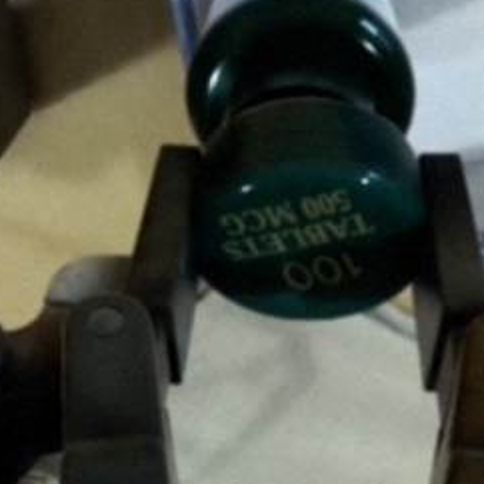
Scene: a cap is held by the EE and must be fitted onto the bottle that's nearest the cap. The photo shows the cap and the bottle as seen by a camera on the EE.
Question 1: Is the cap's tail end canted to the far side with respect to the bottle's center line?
yes
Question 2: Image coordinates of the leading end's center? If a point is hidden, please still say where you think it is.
(308, 180)
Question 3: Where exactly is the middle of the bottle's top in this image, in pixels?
(299, 160)
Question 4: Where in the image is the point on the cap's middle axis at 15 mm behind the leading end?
(308, 244)
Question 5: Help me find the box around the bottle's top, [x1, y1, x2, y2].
[217, 85, 382, 227]
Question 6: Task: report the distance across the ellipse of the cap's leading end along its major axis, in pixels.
221 px
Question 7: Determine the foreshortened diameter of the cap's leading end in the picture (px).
156 px
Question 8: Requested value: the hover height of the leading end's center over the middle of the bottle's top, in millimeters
8.2 mm
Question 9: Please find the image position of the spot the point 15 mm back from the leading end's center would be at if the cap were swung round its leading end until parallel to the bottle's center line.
(309, 228)
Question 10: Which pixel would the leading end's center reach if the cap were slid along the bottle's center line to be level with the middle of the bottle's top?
(308, 158)
